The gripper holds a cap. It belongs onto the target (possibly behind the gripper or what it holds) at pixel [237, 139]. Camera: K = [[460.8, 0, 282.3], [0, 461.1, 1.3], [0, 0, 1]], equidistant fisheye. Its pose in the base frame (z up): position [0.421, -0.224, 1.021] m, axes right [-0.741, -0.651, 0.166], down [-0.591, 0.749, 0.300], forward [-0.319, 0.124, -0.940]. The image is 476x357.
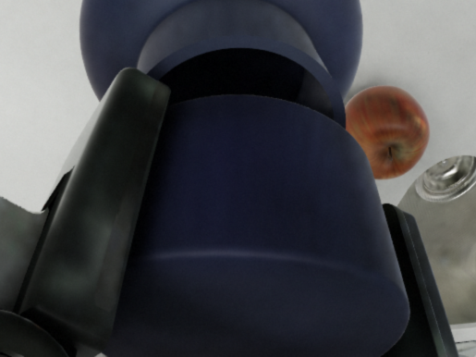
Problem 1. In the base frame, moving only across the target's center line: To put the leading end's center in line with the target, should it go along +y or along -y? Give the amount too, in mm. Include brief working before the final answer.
Move right ≈ 0.8 mm, along [-0.71, -0.70, 0.00]
Move to the far side ≈ -7.7 mm, along [-0.70, 0.71, 0.00]
y: 0.8 × -0.7 + -7.7 × 0.71 = -6.0 mm
So: 6.0 mm -y
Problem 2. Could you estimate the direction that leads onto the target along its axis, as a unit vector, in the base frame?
[0.00, 0.00, -1.00]
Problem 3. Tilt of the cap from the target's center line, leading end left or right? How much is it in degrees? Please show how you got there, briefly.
Leading end at (240, 197)
20 mm back along its center line: (238, 304)
If it were straight, that would be at (255, 295)
The difference has a component of 18.5 px left
At about 7.74 px/mm, that's 18.5 / 7.74 = 2.4 mm
Its tail end leans asin(2.4 / 20) = 7° that way, so its leading end points right
So: 7° right
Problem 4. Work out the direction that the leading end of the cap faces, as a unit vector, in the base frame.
[-0.02, -0.15, -0.99]
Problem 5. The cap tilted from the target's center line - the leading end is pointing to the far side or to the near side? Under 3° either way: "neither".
Near side
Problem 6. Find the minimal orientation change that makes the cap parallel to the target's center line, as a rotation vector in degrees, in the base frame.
[9, -1, 0]
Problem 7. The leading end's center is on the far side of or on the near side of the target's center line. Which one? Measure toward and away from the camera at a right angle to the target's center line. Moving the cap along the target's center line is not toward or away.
Far side
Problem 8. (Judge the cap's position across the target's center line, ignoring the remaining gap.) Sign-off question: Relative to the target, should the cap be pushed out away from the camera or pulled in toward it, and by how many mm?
In toward the camera, 7.7 mm
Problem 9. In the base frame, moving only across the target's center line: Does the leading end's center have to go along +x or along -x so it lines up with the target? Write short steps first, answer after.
Move right ≈ 0.8 mm, along [-0.71, -0.70, 0.00]
Move to the far side ≈ -7.7 mm, along [-0.70, 0.71, 0.00]
x: 0.8 × -0.71 + -7.7 × -0.7 = 4.8 mm
So: +x
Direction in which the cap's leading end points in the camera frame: [-0.05, -0.40, 0.91]
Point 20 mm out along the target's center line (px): (250, 226)
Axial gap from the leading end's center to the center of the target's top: 5.5 mm
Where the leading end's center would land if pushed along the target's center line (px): (237, 176)
